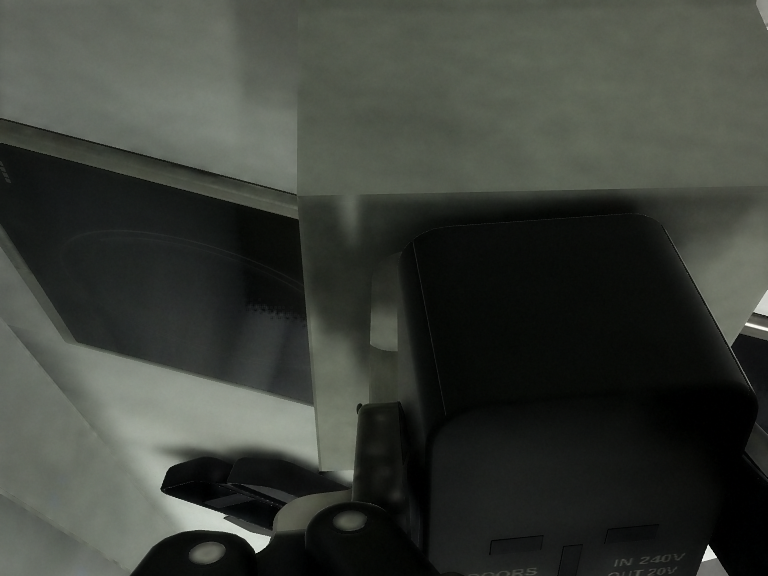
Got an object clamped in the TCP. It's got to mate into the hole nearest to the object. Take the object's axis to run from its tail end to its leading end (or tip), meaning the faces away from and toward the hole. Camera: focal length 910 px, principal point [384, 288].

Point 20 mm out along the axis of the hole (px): [493, 438]

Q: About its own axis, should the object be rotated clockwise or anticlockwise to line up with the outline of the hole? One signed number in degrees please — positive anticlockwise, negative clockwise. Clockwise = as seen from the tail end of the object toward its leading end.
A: -1

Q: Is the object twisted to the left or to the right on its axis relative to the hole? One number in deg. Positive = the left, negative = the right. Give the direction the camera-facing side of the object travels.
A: 1
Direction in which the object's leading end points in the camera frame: [-0.10, -0.65, 0.75]

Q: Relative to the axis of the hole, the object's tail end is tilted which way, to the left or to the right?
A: Right

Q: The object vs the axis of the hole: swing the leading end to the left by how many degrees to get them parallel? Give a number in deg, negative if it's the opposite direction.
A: -5
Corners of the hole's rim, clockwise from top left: [372, 249], [639, 242], [562, 429], [367, 436]

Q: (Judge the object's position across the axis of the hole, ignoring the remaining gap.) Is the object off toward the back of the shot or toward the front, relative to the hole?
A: Toward the front

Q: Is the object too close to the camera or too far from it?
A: Too close
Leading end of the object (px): [518, 373]
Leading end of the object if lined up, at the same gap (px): [489, 409]

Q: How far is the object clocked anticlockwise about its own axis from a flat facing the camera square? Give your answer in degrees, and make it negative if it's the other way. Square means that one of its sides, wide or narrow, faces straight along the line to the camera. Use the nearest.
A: -16
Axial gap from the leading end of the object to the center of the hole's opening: 13 mm
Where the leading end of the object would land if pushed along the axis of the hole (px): [510, 316]
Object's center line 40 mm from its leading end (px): [570, 551]
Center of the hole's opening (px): [482, 354]

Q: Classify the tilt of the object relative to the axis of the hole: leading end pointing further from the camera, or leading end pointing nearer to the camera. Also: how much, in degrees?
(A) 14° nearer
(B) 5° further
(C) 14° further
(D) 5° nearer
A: C
